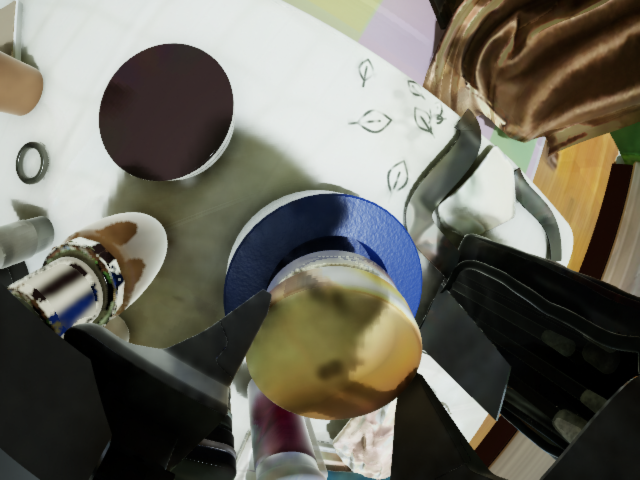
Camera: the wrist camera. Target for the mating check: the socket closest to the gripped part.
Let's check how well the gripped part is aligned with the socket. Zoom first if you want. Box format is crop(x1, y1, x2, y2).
crop(180, 170, 470, 460)
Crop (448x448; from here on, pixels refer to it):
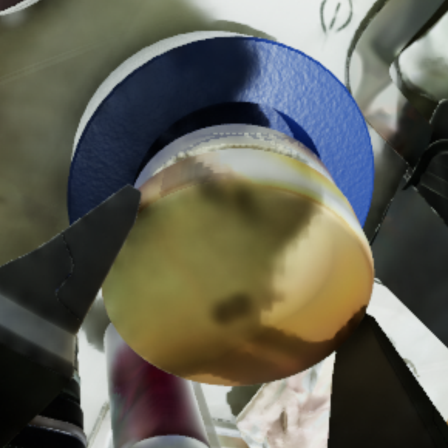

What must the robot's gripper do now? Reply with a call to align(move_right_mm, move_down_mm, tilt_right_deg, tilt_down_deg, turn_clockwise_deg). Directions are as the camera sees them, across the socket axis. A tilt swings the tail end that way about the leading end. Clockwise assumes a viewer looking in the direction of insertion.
align(4.3, 0.3, 13, -7, 0)
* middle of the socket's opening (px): [232, 201]
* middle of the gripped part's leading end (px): [234, 222]
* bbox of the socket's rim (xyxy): [131, 101, 324, 287]
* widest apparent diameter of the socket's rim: 200 px
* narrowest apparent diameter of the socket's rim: 178 px
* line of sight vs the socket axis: 27 degrees
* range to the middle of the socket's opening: 17.8 cm
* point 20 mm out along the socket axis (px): [249, 223]
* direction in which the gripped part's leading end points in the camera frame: [0.00, -0.31, 0.95]
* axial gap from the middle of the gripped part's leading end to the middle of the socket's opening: 18.7 mm
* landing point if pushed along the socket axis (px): [220, 201]
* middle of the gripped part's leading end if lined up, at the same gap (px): [247, 222]
